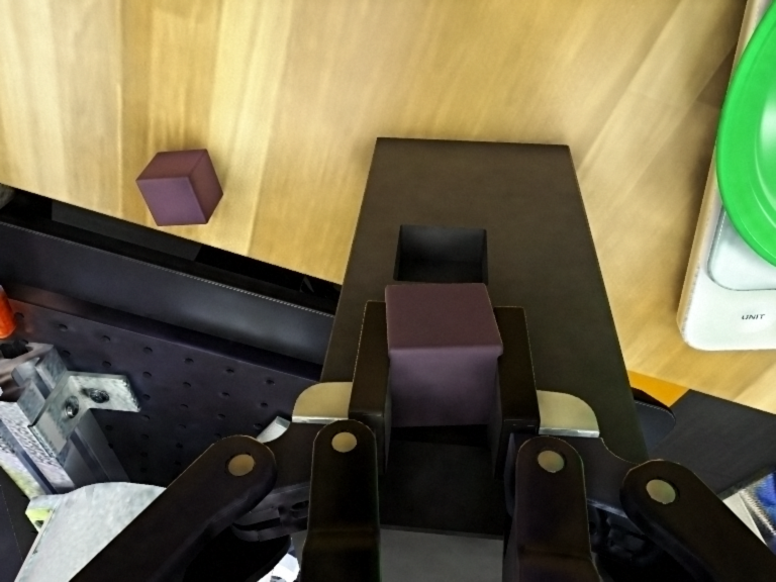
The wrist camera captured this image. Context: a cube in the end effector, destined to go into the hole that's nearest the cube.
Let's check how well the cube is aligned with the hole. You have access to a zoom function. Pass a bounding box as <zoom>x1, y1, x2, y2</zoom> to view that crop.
<zoom>340, 270, 600, 530</zoom>
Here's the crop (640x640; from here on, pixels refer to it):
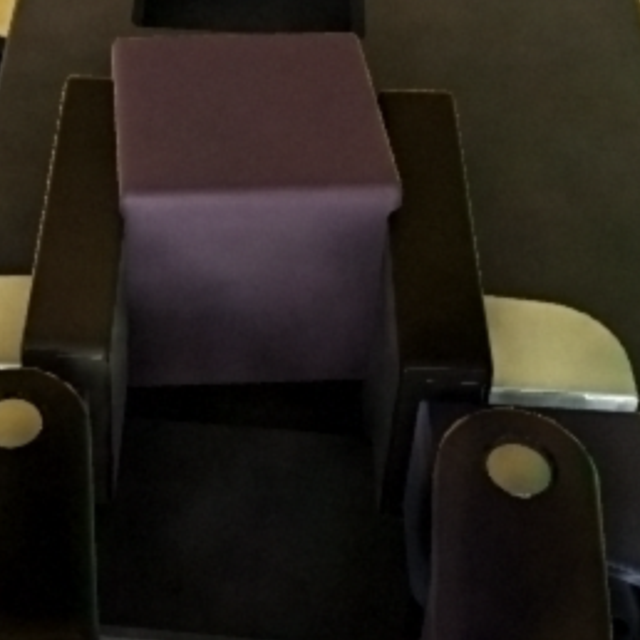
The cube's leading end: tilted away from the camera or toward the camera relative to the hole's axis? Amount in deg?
Toward, 7°
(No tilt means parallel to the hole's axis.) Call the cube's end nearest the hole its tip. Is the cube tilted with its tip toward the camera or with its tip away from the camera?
It's tilted 7° with its tip toward the camera.
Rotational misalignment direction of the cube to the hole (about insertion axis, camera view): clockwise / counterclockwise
counterclockwise
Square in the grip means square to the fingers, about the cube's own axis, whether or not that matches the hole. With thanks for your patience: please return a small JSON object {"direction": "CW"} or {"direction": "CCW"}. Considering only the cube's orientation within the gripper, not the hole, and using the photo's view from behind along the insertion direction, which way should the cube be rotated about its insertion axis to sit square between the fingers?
{"direction": "CW"}
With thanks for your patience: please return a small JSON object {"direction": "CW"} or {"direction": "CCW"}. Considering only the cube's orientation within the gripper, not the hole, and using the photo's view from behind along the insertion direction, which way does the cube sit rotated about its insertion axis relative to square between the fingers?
{"direction": "CCW"}
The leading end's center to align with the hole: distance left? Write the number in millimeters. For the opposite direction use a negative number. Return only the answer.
0
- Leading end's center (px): (237, 295)
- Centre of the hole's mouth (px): (233, 303)
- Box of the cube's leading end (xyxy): [114, 211, 378, 391]
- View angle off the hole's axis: 38°
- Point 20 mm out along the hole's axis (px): (242, 176)
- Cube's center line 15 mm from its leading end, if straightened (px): (244, 201)
